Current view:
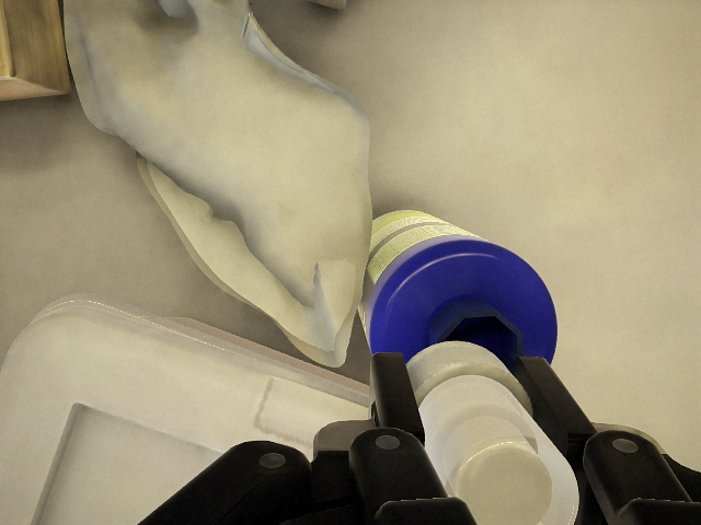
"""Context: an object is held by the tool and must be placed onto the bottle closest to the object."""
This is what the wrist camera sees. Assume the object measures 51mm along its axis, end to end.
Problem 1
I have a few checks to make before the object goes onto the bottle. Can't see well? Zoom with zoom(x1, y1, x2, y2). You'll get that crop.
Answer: zoom(260, 185, 600, 525)
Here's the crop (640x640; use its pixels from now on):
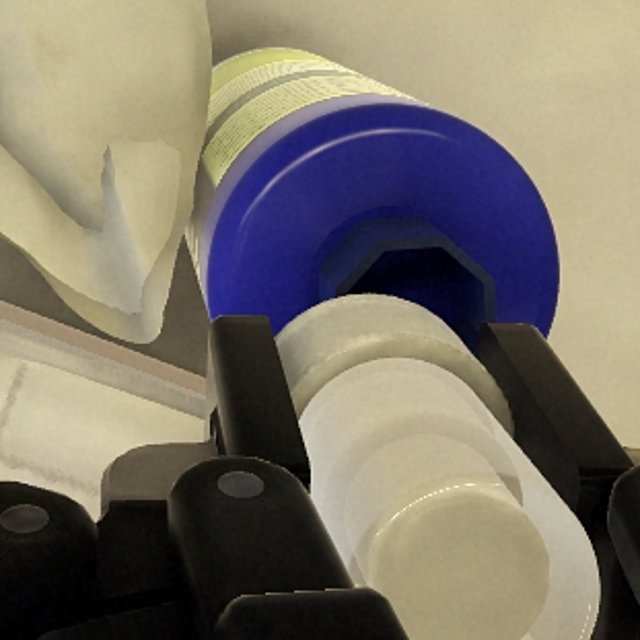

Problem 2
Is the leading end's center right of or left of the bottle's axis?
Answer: Left

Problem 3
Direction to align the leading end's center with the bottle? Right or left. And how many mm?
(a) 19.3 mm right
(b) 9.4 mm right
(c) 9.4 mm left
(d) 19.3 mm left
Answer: b

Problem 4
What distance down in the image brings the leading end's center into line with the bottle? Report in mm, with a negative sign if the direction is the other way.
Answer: -7.2
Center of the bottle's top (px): (416, 316)
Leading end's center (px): (364, 407)
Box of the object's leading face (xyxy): [248, 293, 479, 519]
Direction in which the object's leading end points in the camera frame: [-0.05, -0.13, 0.99]
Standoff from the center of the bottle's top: 14.7 mm
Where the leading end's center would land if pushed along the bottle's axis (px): (343, 372)
